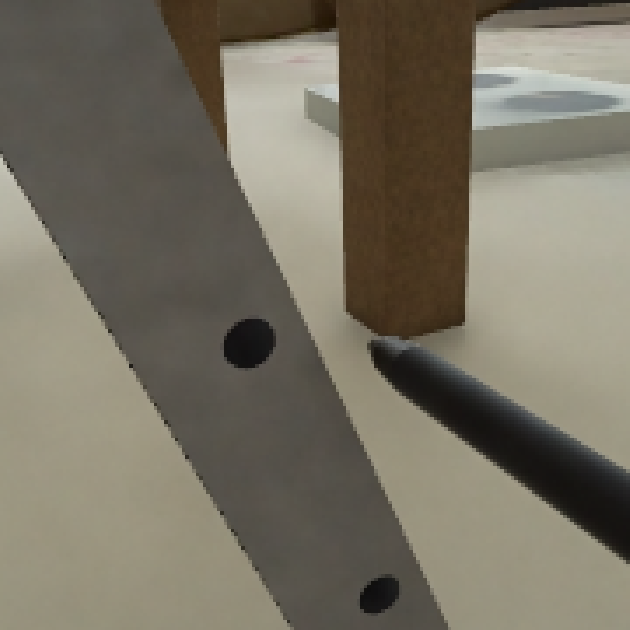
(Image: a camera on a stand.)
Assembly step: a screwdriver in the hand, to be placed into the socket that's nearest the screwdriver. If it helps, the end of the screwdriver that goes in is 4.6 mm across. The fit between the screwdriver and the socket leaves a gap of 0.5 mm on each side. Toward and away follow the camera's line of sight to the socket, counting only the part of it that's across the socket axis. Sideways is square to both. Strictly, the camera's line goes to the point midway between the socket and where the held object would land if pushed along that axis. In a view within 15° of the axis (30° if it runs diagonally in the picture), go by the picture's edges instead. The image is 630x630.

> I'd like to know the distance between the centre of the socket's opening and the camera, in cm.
8.1 cm
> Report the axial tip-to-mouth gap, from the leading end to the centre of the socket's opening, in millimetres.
8.4
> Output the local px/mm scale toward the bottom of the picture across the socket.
9.9
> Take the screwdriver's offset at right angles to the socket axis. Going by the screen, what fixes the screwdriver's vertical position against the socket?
Bring it lower
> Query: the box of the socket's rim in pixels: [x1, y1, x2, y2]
[223, 317, 275, 369]
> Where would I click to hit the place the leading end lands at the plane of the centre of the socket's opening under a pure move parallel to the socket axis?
(336, 312)
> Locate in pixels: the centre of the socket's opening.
(249, 343)
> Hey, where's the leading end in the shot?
(374, 344)
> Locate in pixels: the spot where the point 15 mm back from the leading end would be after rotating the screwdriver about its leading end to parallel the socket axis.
(464, 421)
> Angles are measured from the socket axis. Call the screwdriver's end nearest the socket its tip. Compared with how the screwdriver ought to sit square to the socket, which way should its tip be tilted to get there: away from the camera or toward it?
Toward it
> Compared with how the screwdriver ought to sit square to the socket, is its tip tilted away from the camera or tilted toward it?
Away from the camera
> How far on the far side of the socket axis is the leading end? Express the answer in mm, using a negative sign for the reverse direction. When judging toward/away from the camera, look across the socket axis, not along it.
4.9
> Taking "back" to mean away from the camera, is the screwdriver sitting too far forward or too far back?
too far back
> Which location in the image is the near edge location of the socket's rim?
(231, 326)
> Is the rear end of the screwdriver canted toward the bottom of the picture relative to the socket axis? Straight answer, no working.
No
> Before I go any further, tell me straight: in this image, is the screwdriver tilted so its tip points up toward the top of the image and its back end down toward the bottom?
No
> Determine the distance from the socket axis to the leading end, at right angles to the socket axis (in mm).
9.8
